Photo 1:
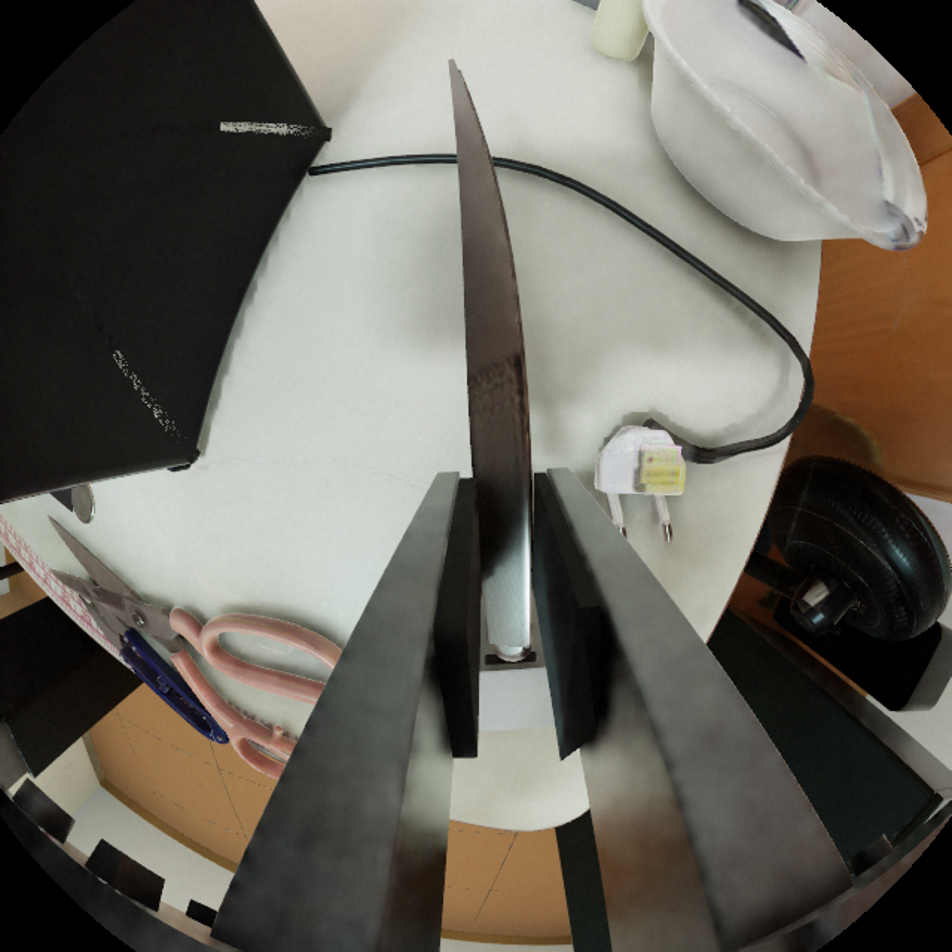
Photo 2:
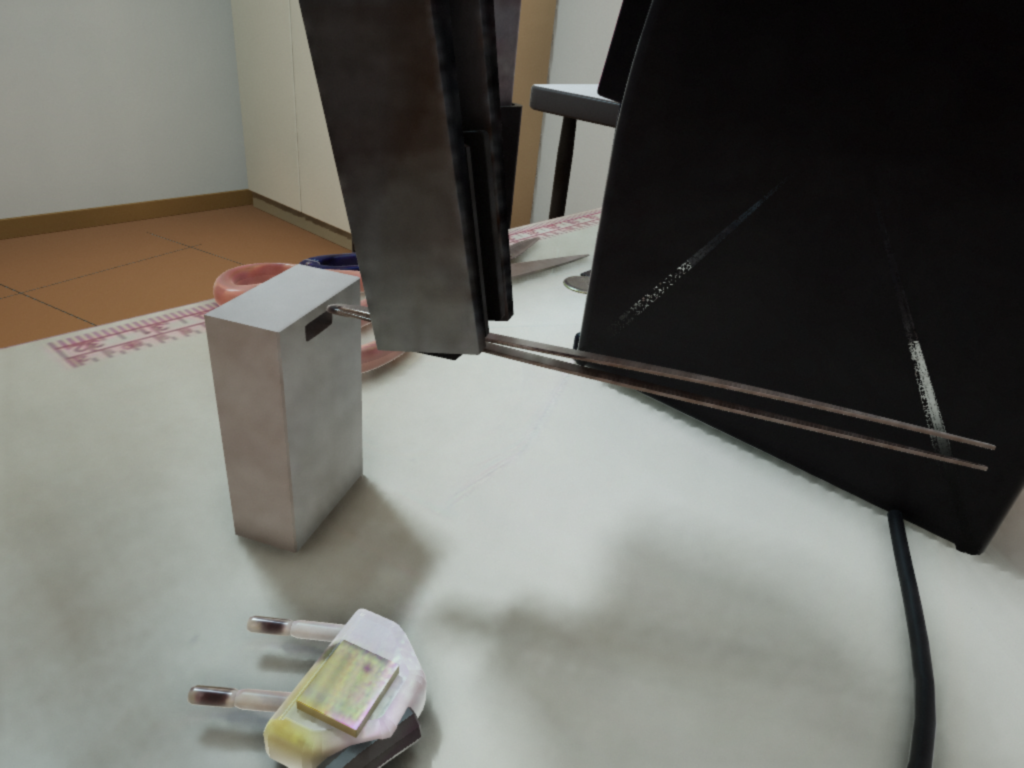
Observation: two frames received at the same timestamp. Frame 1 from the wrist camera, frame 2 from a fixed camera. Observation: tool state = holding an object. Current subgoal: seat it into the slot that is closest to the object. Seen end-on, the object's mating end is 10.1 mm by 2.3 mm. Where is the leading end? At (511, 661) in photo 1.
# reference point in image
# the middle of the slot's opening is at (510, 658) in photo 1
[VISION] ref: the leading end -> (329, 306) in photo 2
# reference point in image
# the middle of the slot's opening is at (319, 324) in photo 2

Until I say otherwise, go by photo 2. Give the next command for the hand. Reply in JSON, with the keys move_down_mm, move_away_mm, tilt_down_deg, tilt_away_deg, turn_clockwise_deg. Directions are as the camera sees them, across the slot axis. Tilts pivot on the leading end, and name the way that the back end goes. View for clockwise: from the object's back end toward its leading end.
{"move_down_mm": 4.9, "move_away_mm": 2.3, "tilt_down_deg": 0, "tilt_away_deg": -1, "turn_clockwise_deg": -19}
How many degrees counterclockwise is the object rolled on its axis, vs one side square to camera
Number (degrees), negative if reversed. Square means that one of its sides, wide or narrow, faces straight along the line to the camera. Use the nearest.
8.6
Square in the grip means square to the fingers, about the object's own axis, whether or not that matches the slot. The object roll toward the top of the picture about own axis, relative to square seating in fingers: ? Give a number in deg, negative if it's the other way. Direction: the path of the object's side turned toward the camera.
17.7
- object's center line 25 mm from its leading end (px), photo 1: (504, 553)
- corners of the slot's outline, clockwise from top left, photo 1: (484, 654), (536, 650), (538, 661), (484, 665)
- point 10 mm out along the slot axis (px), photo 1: (509, 621)
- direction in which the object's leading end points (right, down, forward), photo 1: [0.08, 0.99, 0.12]
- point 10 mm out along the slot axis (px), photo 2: (356, 333)
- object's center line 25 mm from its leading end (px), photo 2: (427, 328)
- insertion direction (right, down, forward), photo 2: [-0.95, -0.23, 0.19]
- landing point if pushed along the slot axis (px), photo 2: (318, 303)
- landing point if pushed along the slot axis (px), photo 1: (511, 671)
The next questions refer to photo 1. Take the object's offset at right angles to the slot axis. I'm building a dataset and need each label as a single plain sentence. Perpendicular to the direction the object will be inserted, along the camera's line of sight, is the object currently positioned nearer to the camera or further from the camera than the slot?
It is positioned nearer to the camera.
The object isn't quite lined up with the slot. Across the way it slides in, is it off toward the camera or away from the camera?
toward
